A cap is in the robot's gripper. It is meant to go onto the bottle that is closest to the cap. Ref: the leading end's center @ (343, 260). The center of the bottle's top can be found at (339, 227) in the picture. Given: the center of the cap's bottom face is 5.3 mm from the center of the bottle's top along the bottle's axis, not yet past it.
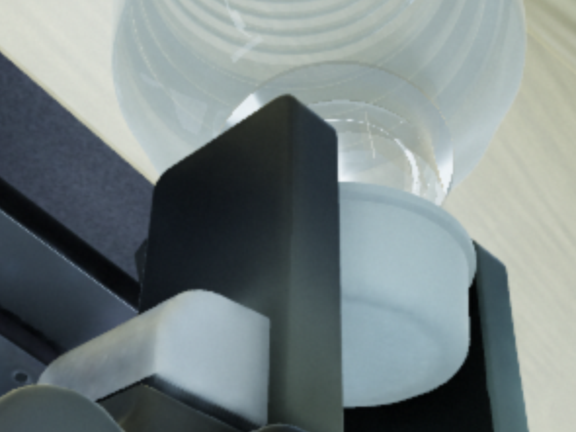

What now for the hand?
Swing the cap's rear end 7.9° to the right and 17.3° toward the viewer, pivoting on its leading end. Then guide it straight on.

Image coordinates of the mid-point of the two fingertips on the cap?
(335, 219)

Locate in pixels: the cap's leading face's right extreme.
(475, 257)

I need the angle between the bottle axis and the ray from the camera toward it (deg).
36.2

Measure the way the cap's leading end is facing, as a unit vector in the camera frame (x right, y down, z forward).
[0.08, -0.82, 0.56]

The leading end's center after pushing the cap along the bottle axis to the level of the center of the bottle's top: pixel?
(339, 233)
